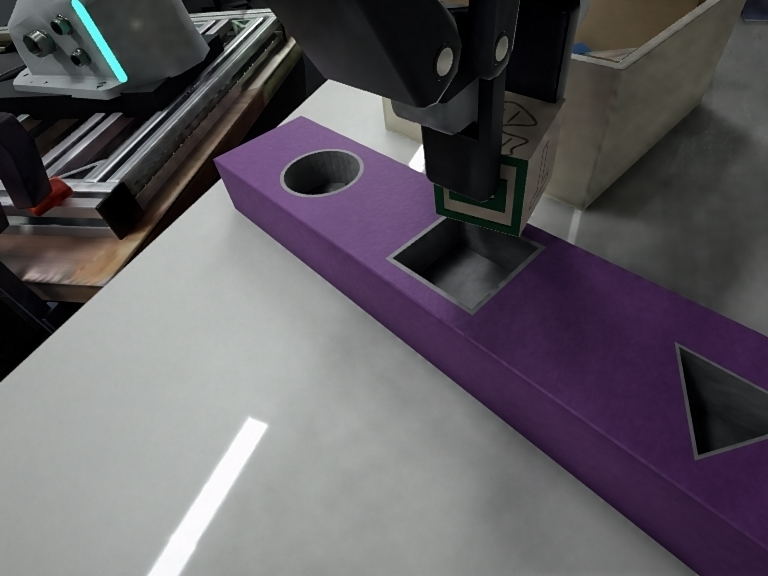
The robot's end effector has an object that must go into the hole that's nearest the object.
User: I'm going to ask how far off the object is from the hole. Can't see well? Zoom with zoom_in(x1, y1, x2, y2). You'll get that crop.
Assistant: zoom_in(250, 20, 600, 370)
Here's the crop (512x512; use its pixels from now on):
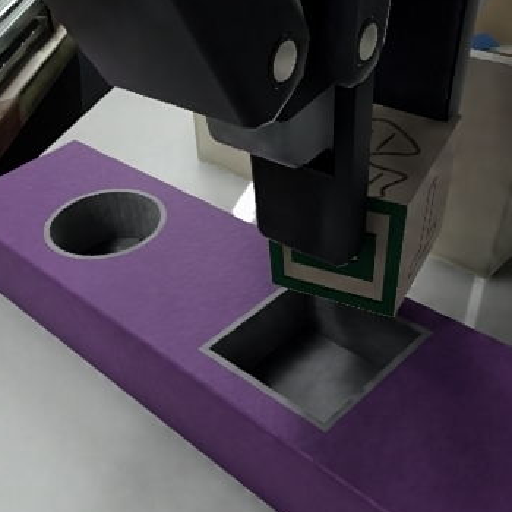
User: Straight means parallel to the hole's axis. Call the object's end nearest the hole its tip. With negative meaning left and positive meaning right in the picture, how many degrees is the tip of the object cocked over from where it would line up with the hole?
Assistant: 2.2°
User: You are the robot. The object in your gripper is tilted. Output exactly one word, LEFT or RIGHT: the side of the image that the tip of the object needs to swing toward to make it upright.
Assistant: LEFT
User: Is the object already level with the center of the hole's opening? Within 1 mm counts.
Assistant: no
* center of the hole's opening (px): (313, 340)
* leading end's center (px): (356, 257)
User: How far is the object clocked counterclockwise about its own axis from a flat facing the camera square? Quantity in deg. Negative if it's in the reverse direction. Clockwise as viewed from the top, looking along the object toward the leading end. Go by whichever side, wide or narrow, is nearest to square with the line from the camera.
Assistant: -20.2
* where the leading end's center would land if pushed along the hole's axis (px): (352, 294)
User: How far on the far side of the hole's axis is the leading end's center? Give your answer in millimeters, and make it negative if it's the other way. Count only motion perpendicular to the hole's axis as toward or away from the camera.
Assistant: 17.3
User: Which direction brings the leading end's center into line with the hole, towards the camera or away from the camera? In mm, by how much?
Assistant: towards, 17.3 mm
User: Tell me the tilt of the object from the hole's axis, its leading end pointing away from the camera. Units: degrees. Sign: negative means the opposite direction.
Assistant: 5.2
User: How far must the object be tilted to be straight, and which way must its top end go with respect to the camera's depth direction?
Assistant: 5.2 degrees, top end away from the camera
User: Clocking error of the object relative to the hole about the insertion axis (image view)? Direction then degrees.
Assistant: CCW 14.8 deg
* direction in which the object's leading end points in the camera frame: [0.16, 0.60, 0.79]
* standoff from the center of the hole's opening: 10.9 mm
